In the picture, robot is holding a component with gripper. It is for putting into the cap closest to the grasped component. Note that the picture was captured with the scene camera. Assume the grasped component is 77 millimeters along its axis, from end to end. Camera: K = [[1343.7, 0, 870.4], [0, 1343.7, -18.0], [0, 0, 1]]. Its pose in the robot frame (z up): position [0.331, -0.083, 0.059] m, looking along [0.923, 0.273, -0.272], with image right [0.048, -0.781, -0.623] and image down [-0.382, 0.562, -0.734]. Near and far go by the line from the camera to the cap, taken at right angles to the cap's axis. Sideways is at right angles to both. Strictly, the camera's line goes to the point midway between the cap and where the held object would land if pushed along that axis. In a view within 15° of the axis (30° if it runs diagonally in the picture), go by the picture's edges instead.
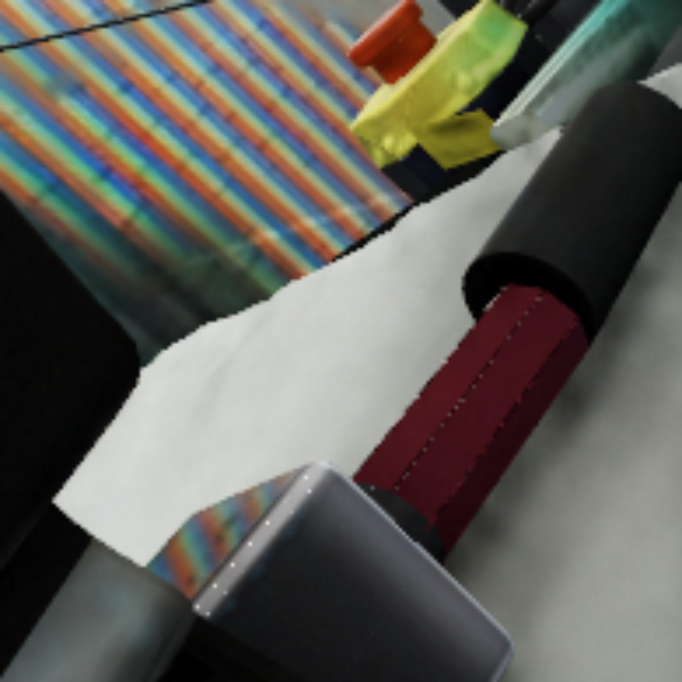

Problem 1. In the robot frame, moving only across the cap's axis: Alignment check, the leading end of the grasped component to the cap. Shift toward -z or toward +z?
+z
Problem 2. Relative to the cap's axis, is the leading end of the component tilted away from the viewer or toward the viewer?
toward
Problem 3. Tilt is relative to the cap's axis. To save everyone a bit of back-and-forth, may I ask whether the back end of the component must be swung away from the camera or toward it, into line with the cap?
Toward
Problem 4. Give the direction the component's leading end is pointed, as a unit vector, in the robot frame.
[0.95, -0.32, -0.05]
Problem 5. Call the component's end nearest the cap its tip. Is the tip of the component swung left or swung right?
It's swung right.
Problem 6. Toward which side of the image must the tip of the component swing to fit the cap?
Left
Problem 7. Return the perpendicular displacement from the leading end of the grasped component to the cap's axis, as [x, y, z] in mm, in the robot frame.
[0.2, 1.0, 1.9]
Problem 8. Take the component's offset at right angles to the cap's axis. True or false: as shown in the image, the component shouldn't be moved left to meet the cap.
False
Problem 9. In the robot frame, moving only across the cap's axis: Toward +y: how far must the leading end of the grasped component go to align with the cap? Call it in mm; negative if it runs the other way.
1.0
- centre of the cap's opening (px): [528, 308]
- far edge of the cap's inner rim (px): [508, 342]
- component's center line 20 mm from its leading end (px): [437, 462]
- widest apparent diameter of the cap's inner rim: 124 px
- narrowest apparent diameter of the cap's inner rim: 81 px
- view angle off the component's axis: 56°
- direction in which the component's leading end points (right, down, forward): [0.33, -0.50, 0.80]
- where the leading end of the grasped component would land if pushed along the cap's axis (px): [545, 316]
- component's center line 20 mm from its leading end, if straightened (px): [455, 464]
